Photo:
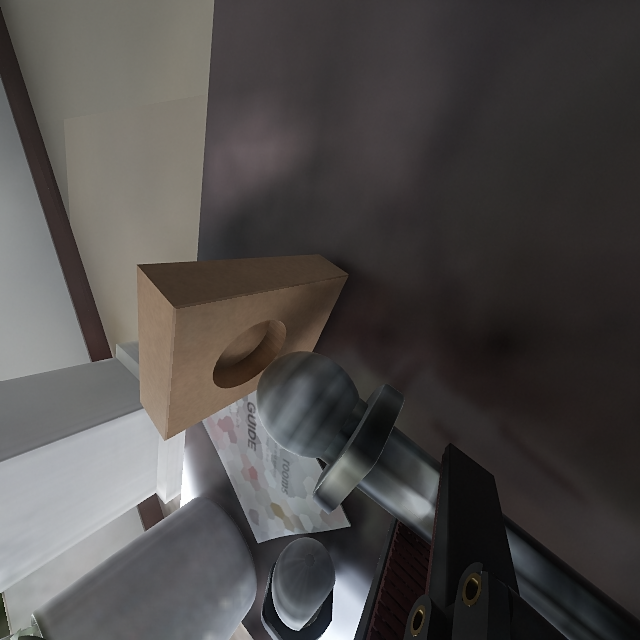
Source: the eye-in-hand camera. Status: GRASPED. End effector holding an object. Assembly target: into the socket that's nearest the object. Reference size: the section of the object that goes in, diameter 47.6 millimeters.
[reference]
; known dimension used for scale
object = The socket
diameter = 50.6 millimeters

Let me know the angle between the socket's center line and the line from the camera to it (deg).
62°
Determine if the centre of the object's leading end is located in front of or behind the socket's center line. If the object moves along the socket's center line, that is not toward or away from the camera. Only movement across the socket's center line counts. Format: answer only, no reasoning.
Behind
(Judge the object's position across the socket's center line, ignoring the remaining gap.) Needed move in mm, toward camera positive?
9.1 mm
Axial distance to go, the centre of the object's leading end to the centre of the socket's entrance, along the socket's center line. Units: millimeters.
9.1 mm
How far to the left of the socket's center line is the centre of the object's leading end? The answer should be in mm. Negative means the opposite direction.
-0.6
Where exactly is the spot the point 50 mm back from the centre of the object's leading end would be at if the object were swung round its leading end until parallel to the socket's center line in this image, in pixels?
(328, 431)
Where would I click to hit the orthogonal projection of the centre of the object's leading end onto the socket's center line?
(262, 365)
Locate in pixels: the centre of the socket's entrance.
(253, 355)
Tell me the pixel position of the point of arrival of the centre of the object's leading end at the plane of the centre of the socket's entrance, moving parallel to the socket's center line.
(258, 359)
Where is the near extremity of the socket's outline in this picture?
(236, 337)
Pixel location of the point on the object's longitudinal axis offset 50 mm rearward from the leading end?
(335, 422)
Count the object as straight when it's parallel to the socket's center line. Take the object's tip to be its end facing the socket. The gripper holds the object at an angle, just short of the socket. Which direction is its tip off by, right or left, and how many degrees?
Left, 7 degrees
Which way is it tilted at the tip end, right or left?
left
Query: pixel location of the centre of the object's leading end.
(268, 369)
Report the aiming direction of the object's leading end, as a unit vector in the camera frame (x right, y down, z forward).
[-0.80, -0.55, 0.25]
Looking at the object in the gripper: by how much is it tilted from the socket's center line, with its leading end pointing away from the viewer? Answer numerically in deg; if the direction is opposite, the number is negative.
-7
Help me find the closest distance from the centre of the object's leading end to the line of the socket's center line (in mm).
9.1 mm
